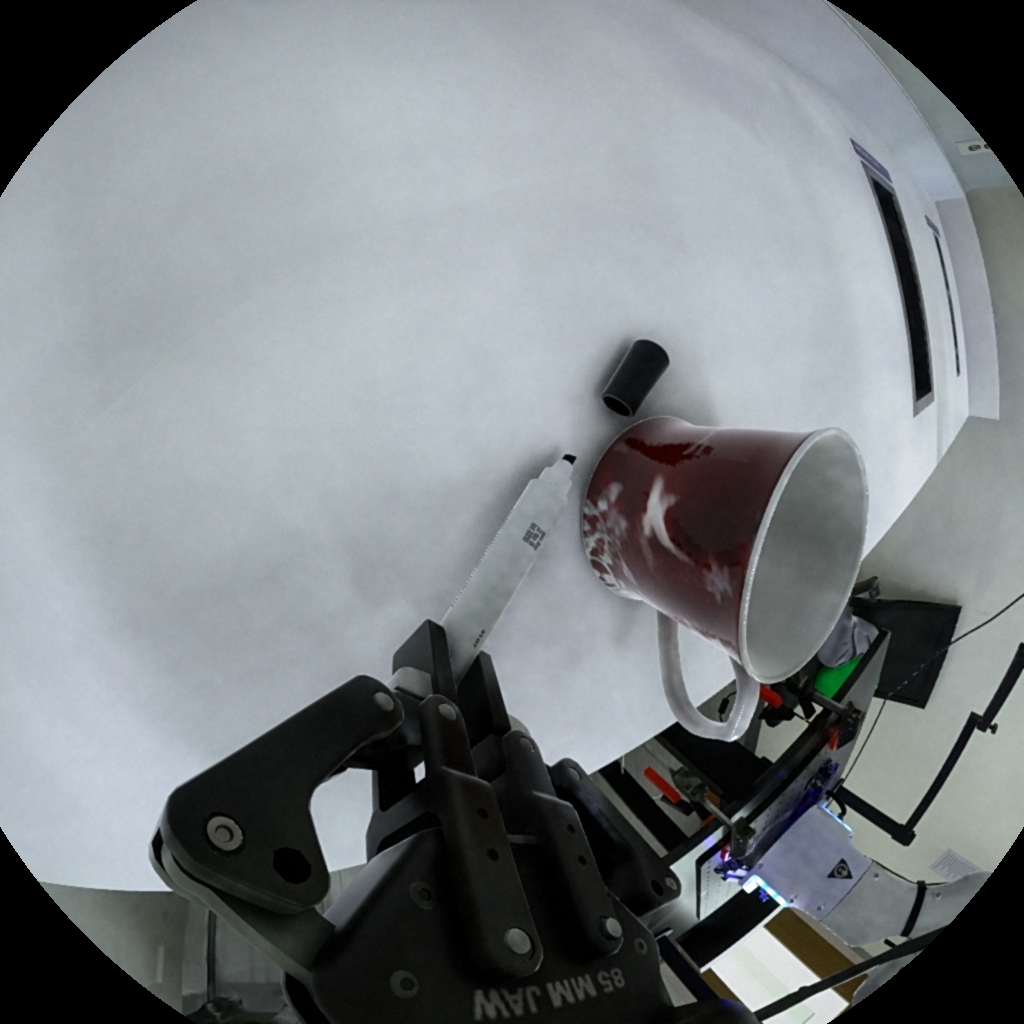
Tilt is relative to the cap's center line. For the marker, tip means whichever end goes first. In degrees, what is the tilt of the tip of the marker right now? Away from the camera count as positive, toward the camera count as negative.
+15°
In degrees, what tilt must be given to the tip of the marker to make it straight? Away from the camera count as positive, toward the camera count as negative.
-15°
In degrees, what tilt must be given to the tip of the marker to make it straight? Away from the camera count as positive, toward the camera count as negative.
-15°
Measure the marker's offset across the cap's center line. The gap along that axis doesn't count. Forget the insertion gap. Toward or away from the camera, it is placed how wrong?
Too much toward the camera
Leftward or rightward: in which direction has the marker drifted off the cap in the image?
Leftward
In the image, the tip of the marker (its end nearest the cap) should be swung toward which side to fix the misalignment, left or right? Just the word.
right
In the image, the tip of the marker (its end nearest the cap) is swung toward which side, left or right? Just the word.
left
